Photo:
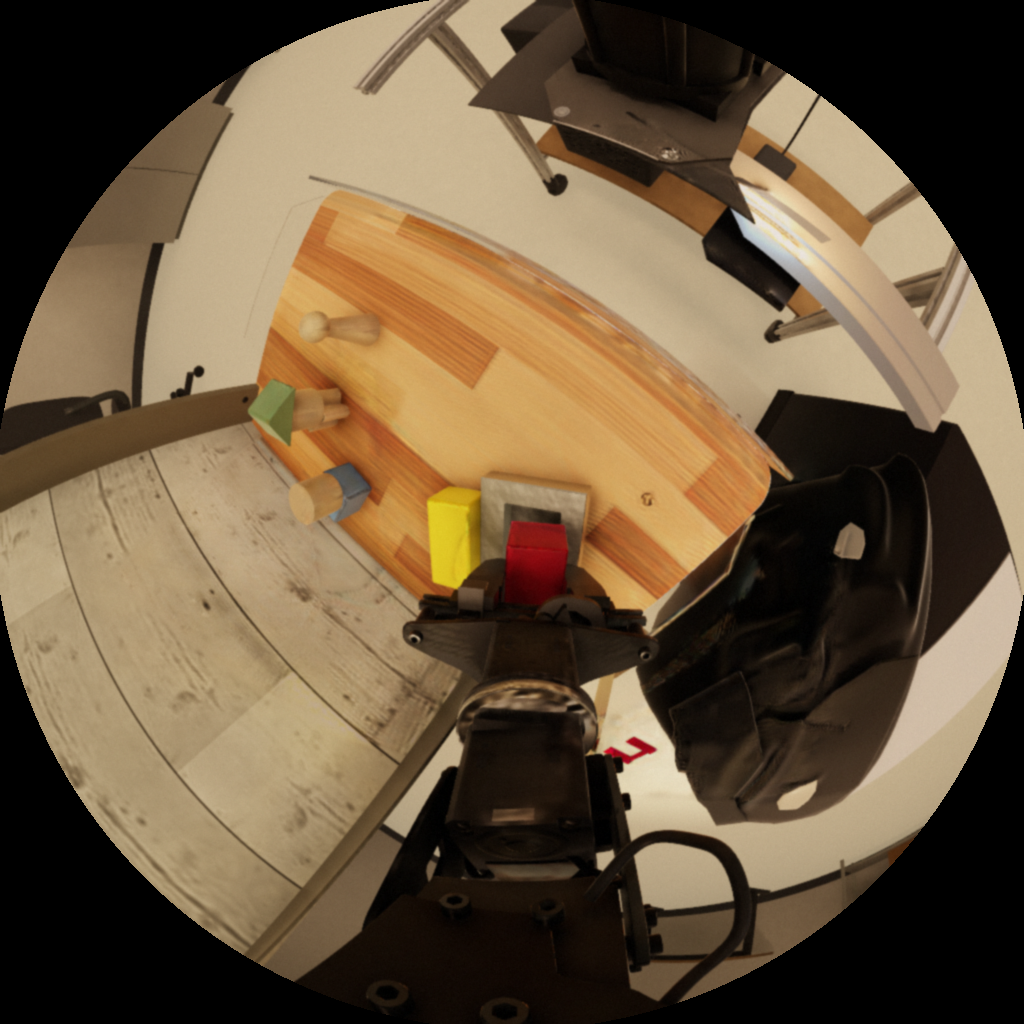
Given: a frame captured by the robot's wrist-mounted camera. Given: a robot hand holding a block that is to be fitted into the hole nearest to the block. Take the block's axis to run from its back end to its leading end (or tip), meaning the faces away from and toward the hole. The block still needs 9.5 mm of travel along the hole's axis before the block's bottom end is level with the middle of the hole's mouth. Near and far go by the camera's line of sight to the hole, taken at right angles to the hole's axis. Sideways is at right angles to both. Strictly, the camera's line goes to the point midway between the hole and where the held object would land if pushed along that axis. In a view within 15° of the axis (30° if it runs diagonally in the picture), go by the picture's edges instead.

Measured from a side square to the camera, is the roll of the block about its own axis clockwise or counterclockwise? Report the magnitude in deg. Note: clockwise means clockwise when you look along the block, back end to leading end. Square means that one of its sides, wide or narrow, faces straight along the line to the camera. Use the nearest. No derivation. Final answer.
clockwise, 2 degrees
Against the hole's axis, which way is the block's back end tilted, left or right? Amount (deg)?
right, 14 degrees
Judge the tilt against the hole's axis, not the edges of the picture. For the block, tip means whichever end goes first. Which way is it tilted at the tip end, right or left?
left
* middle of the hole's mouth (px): [528, 558]
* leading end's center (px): [533, 570]
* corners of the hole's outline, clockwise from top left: [504, 502], [561, 512], [550, 608], [501, 596]
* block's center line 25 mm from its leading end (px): [532, 595]
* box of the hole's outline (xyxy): [501, 502, 561, 608]
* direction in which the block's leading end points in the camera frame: [0.08, -0.37, 0.93]
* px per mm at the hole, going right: 1.7
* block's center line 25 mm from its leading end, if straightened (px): [519, 593]
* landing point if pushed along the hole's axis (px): [538, 563]
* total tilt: 16 degrees
